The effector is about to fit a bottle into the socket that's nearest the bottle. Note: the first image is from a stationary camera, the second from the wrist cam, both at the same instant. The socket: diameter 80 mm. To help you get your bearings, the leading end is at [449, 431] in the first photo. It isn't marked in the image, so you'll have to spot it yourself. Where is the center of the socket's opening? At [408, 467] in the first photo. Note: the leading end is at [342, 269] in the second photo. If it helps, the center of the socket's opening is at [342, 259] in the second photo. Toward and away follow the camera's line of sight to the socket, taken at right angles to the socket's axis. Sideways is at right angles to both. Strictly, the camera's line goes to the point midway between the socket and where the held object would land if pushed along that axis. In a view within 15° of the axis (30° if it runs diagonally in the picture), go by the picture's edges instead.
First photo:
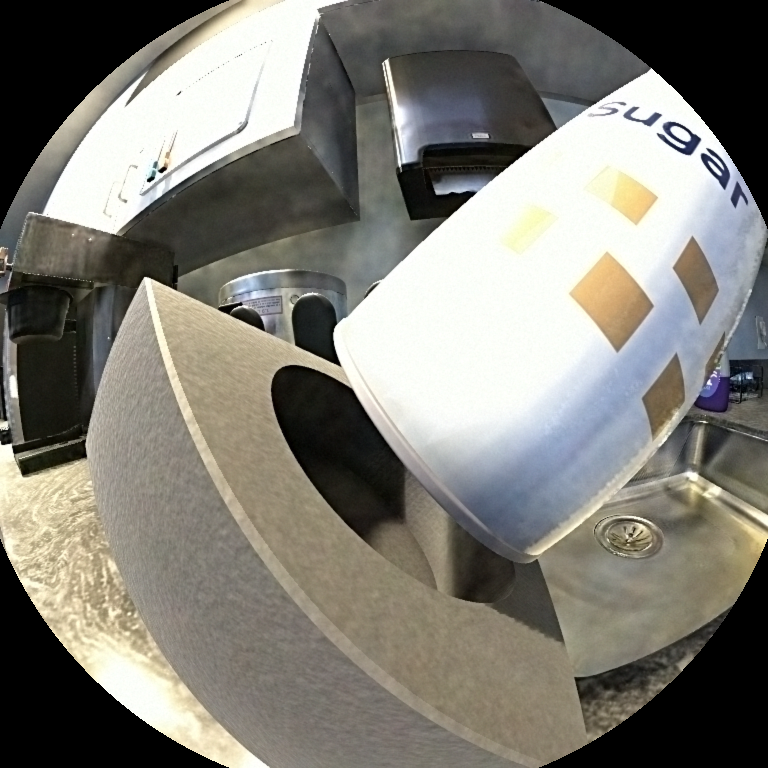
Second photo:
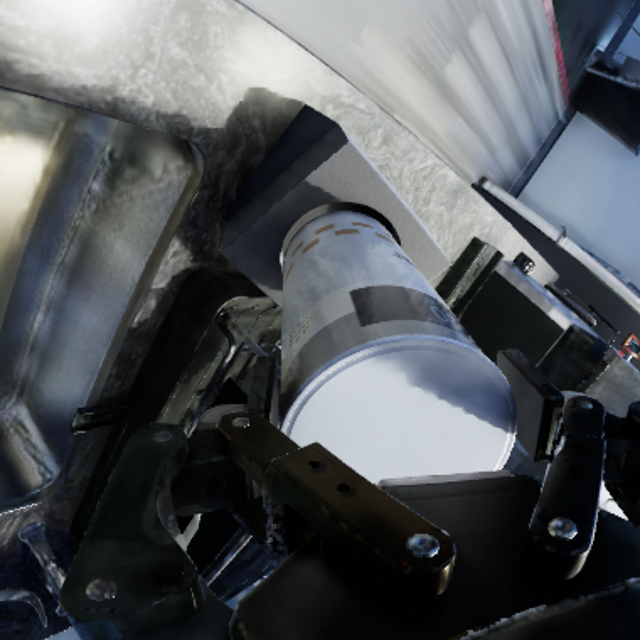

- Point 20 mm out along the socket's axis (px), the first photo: [462, 410]
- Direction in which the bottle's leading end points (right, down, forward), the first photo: [-0.70, 0.67, 0.25]
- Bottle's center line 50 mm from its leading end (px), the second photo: [352, 298]
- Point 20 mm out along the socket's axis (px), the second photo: [345, 274]
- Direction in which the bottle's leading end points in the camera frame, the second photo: [-0.04, -0.41, 0.91]
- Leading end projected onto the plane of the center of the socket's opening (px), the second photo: [340, 259]
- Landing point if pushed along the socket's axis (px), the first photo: [411, 470]

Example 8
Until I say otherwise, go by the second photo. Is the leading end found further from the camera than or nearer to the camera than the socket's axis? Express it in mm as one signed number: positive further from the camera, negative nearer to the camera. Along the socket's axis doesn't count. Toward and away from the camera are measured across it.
-0.4

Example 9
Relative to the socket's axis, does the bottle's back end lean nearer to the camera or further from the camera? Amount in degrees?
Nearer, 9°

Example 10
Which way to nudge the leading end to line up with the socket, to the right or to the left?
Right

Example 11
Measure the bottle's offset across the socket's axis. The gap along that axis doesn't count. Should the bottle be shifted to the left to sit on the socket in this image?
No

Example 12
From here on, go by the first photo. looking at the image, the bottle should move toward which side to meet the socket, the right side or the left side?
the left side
